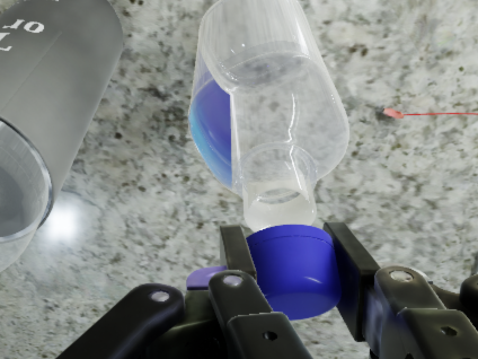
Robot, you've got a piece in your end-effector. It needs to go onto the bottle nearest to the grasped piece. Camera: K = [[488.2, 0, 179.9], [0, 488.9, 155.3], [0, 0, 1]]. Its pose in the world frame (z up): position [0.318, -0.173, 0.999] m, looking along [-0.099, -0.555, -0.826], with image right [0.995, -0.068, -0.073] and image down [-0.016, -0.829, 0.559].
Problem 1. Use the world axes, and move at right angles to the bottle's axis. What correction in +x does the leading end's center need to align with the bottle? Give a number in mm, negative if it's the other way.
-0.1
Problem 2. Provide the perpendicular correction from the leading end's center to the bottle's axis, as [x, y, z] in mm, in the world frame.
[-0.1, 0.3, 0.0]
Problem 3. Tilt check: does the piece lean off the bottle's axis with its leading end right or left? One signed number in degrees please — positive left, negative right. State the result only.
1
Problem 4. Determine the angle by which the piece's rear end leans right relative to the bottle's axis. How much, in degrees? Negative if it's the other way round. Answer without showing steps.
1
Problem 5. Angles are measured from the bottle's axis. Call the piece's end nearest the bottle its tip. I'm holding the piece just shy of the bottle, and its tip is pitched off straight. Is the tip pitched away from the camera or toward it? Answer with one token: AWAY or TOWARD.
TOWARD
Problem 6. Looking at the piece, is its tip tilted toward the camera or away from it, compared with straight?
toward
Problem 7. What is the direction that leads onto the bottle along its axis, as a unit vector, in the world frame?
[0.00, 0.00, -1.00]
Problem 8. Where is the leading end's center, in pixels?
[284, 247]
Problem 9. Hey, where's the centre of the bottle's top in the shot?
[279, 213]
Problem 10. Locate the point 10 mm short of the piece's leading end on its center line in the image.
[289, 275]
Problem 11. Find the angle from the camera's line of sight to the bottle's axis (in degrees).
41°
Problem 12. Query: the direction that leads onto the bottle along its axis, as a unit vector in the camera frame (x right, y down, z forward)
[0.07, -0.56, 0.83]
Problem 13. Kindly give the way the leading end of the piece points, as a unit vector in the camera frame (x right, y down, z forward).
[-0.01, -0.79, 0.62]
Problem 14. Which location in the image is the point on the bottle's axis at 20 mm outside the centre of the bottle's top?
[285, 254]
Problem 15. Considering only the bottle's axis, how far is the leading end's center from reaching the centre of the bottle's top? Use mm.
16.4 mm
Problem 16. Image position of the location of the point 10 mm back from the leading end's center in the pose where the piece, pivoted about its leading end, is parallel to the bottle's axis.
[288, 270]
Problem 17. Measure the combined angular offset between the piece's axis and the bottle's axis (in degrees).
18°
